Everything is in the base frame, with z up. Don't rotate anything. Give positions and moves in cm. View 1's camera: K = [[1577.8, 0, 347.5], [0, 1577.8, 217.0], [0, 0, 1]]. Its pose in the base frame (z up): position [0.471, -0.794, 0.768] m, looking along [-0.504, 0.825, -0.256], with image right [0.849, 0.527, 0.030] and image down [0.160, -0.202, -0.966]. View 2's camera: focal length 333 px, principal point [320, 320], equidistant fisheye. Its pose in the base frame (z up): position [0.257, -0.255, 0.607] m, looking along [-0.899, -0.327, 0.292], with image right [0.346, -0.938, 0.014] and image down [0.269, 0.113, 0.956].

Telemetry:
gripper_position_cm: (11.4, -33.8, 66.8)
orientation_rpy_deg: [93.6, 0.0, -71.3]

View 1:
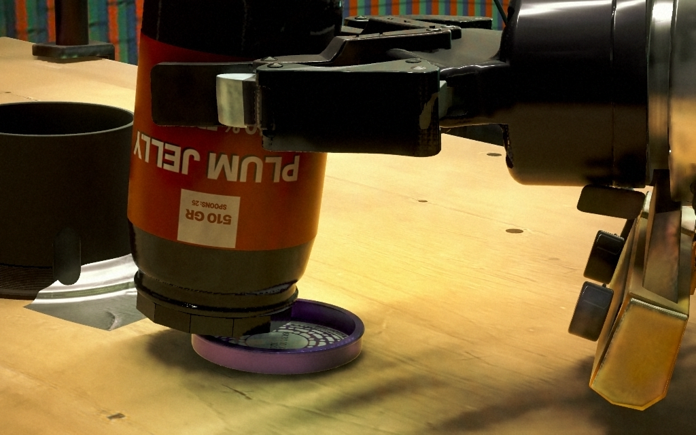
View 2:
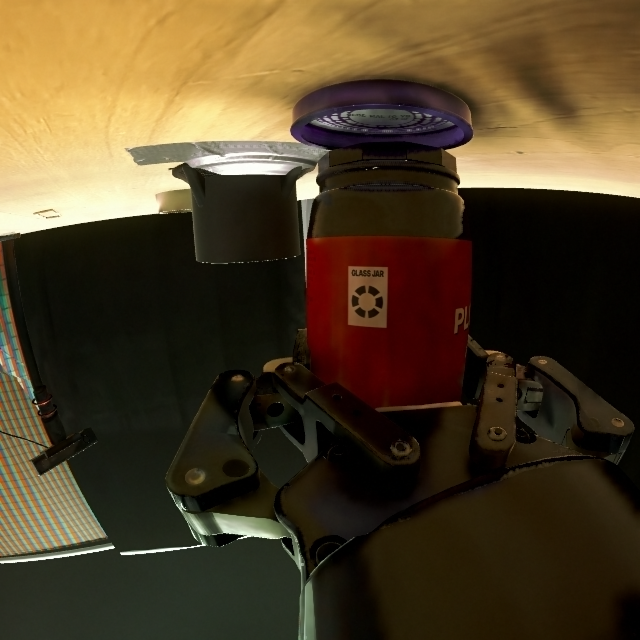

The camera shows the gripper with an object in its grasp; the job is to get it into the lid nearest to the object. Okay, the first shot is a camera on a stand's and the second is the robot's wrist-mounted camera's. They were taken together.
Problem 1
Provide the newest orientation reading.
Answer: [93.6, 0.0, -71.3]
